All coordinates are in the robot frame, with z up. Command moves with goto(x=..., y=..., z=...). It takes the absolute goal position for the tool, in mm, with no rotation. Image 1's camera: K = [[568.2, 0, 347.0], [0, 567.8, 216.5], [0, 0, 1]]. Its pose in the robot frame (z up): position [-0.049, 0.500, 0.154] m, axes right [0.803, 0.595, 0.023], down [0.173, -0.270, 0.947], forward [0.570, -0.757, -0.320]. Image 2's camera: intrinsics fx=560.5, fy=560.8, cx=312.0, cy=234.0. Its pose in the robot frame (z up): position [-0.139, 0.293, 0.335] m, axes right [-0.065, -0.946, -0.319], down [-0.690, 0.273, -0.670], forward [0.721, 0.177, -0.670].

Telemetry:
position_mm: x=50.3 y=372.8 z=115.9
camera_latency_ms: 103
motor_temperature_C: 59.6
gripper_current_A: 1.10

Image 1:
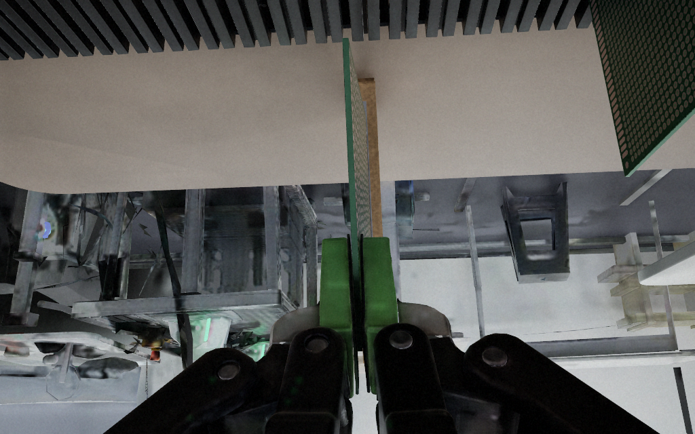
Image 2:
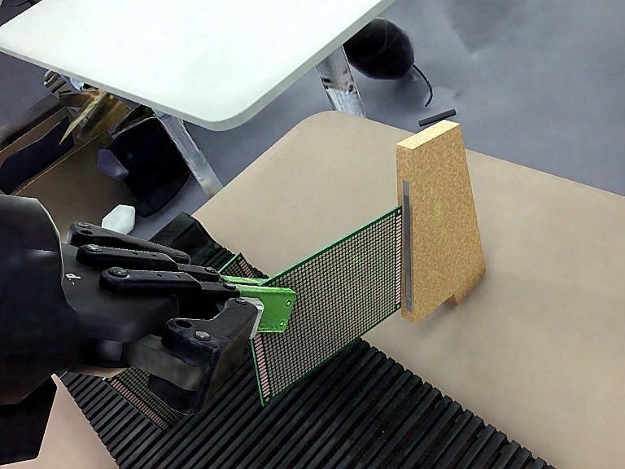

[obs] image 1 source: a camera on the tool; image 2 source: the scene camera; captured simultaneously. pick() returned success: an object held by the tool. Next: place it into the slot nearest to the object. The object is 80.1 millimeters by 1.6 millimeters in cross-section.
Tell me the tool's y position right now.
372.8 mm
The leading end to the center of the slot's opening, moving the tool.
goto(x=53.6, y=367.4, z=117.9)
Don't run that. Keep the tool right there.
goto(x=50.3, y=372.8, z=115.9)
